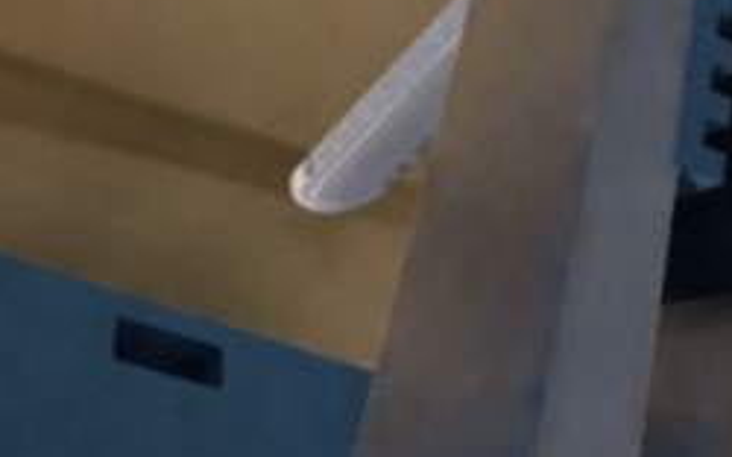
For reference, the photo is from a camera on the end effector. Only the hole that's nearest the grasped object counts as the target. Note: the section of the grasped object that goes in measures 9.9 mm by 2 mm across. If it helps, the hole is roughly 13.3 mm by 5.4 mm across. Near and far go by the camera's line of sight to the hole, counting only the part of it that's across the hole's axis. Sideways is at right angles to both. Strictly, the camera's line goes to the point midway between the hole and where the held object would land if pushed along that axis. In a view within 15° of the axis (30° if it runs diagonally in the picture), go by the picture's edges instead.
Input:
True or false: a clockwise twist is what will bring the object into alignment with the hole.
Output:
True
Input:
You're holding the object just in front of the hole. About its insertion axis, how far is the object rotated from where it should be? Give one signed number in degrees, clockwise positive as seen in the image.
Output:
-8°
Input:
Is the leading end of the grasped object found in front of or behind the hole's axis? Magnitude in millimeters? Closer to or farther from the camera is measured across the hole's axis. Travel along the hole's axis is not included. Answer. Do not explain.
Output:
3.0 mm behind
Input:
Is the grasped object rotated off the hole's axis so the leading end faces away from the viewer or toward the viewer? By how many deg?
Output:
6 deg away
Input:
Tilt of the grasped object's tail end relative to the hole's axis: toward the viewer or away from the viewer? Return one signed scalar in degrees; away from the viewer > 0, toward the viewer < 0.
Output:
-6
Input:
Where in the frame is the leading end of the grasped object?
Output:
(314, 204)
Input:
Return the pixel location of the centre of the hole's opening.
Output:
(169, 353)
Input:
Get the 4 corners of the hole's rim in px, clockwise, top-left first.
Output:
(117, 315), (224, 348), (221, 390), (111, 358)
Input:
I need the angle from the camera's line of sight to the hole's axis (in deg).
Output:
43
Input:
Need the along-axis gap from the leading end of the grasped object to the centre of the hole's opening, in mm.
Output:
26.5
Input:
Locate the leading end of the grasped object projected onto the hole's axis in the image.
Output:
(297, 215)
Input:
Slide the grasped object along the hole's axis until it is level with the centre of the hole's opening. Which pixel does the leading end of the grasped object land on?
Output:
(187, 340)
